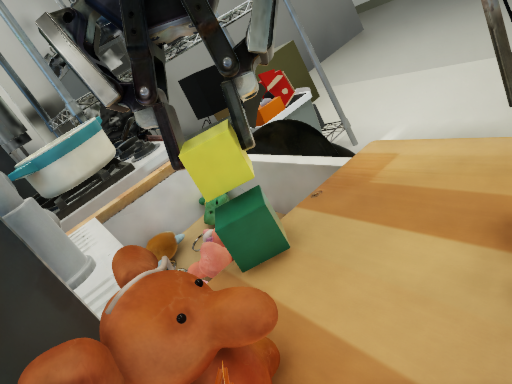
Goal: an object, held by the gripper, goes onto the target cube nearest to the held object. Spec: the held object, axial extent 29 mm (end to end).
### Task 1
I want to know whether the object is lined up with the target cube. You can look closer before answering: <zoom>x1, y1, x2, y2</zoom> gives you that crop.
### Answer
<zoom>170, 130, 320, 280</zoom>
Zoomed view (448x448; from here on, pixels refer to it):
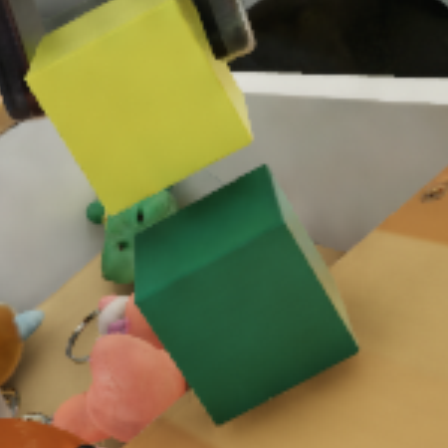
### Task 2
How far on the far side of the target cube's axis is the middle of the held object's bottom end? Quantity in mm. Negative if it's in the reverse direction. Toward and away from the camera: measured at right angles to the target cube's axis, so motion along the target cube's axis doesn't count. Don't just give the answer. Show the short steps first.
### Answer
Bottom at (181, 154), target cube at (202, 228)
Gap along the axis ≈ 8.3 mm
Pushed straight on, it lands at (202, 189)
Its miss has a component of 32.6 px further from the camera
Scale that way ≈ 1.91 px/mm
Offset = 32.6 / 1.91 = 17.1 mm
So: 17.1
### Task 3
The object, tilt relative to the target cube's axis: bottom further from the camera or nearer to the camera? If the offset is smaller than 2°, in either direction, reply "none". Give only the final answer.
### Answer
none
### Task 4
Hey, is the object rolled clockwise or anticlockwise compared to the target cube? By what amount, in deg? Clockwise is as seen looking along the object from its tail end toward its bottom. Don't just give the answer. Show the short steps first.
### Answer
Across its bottom, its midline runs from (113, 189) to (249, 118)
Matched to the target cube, that would run from (113, 190) to (249, 117)
So it's rolled about 1° clockwise
So: clockwise, 1°
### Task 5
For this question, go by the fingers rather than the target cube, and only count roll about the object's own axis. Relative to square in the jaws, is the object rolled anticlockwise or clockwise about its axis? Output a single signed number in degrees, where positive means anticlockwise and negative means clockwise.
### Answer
2
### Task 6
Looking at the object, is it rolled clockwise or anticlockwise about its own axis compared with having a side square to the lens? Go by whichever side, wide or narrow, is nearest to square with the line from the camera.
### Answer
clockwise
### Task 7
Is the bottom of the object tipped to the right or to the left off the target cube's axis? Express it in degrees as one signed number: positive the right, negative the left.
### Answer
-1
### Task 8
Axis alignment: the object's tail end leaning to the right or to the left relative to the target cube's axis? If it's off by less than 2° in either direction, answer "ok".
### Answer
ok
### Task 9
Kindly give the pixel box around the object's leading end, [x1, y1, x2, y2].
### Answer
[110, 96, 254, 218]
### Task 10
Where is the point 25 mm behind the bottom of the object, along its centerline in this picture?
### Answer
(114, 40)
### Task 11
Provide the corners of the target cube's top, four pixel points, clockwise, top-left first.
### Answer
(131, 234), (266, 160), (284, 220), (132, 303)
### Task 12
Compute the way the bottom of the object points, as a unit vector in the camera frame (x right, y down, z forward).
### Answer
[0.46, 0.82, 0.34]
